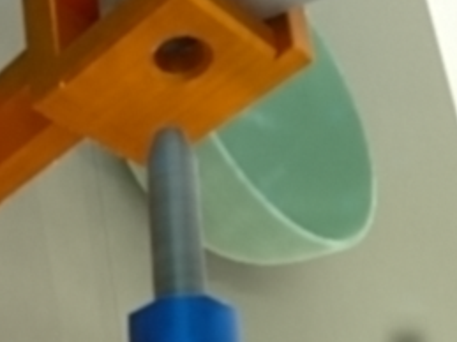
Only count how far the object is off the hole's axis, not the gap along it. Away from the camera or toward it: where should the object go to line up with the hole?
Away from it
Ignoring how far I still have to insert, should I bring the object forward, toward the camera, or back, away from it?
I should bring it back.
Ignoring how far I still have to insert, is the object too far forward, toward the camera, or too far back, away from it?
It's too far forward.
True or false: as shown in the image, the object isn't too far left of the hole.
False
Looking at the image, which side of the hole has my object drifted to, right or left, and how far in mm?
Left, 2.5 mm
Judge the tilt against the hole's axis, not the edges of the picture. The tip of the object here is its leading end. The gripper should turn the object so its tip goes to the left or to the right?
So the tip goes to the left.
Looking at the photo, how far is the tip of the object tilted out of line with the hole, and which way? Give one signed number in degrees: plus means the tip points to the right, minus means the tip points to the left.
3°
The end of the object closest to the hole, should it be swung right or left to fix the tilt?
It should be swung left.
